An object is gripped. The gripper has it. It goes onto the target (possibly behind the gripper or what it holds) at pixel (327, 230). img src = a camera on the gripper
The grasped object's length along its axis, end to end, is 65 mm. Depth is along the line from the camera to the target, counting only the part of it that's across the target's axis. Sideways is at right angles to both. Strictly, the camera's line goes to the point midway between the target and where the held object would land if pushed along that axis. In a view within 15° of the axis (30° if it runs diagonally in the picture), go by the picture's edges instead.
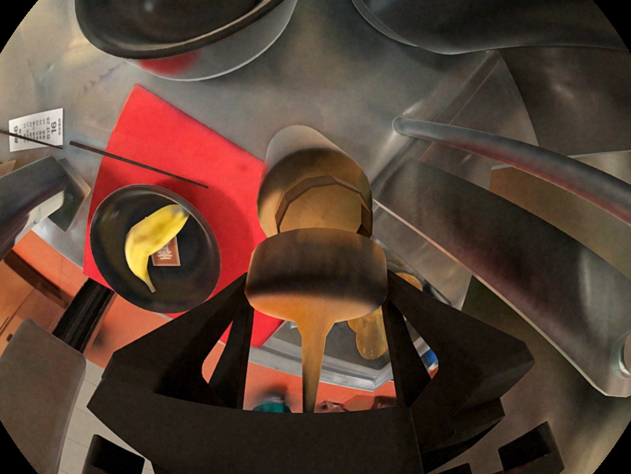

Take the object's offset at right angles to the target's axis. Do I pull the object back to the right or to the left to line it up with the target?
right

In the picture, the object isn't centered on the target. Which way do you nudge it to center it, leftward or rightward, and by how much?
Rightward, 11.9 mm

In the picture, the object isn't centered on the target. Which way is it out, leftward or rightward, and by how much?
Leftward, 11.9 mm

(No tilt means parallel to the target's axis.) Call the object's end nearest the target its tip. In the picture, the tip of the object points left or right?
right

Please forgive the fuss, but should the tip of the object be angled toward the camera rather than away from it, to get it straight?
No

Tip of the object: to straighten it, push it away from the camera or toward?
Away
